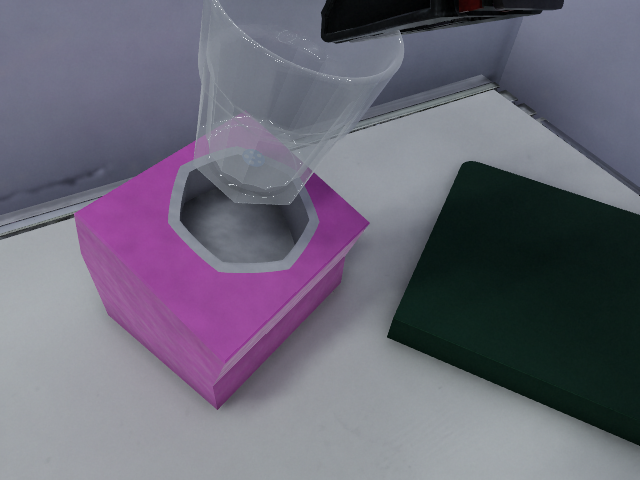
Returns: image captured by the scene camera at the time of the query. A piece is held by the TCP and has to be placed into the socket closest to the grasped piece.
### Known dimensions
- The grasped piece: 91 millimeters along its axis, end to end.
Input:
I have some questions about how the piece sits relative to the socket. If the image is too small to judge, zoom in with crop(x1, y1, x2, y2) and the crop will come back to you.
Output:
crop(60, 0, 450, 390)
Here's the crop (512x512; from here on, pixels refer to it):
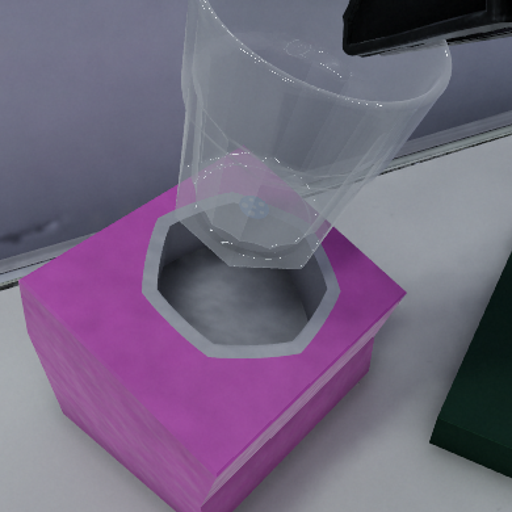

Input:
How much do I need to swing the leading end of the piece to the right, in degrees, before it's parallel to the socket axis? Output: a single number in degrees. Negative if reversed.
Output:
2

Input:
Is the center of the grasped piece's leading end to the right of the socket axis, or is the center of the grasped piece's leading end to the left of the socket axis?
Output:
Left

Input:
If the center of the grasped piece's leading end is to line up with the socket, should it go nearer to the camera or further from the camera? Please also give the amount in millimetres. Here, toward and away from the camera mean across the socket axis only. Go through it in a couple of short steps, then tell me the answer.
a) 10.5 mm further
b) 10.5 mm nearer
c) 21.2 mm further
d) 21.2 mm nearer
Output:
Leading end at (253,209), socket at (243,272)
Gap along the axis ≈ 29.8 mm
Pushed straight in, it lands at (240,250)
Its miss has a component of 19.5 px further from the camera
Scale that way ≈ 1.85 px/mm
Offset = 19.5 / 1.85 = 10.5 mm
Final answer: b

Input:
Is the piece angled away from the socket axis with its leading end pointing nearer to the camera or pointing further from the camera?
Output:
Nearer

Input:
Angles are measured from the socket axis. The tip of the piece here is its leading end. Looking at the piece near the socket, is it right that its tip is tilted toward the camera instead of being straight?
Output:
Yes

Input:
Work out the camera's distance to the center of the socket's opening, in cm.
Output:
29.4 cm

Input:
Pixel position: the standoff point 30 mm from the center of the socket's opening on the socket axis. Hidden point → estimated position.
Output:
(257,232)

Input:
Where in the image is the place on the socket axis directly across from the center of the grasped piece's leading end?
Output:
(257,232)

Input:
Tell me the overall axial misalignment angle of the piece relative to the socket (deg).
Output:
6
